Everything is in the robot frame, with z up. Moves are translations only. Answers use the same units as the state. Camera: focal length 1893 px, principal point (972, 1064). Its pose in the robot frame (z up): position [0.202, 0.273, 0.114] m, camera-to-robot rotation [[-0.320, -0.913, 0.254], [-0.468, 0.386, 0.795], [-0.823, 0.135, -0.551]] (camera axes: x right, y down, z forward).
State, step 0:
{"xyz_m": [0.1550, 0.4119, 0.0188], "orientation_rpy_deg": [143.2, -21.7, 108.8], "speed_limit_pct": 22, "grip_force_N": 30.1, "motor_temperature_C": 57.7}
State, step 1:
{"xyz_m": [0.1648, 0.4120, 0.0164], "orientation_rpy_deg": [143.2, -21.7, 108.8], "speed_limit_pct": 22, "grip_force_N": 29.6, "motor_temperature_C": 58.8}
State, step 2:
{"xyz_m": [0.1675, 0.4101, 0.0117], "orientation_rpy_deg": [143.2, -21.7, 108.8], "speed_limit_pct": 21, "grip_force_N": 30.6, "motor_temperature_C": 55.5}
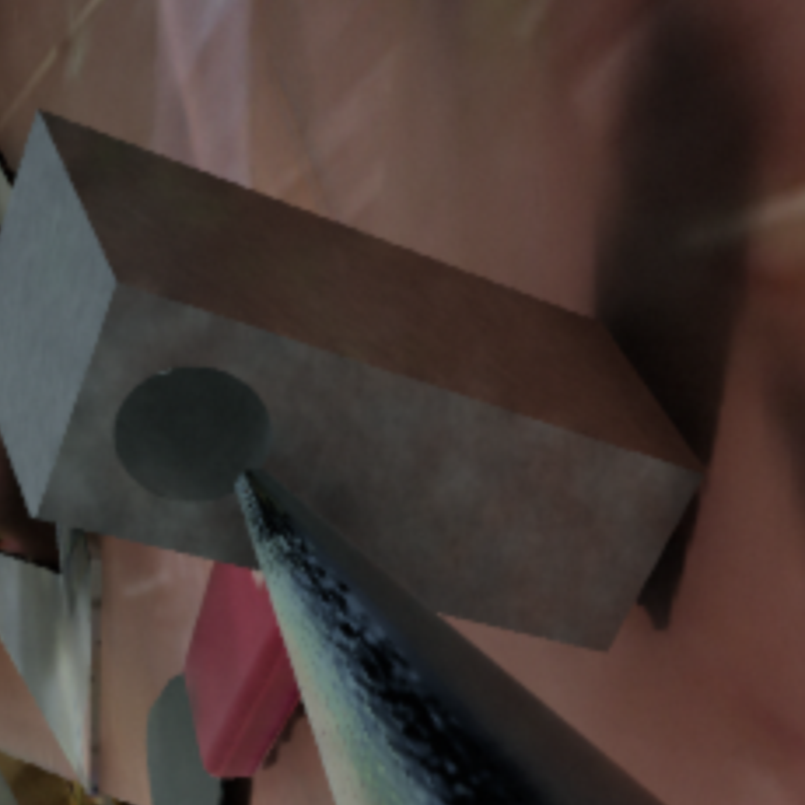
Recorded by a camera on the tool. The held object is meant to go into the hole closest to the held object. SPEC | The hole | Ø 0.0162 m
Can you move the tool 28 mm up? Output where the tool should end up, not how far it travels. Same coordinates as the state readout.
[0.1675, 0.4101, 0.0397]

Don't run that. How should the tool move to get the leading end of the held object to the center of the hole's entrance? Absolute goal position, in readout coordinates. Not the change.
[0.1710, 0.4090, 0.0164]

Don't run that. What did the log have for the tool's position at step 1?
[0.1648, 0.4120, 0.0164]

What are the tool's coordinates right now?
[0.1675, 0.4101, 0.0117]
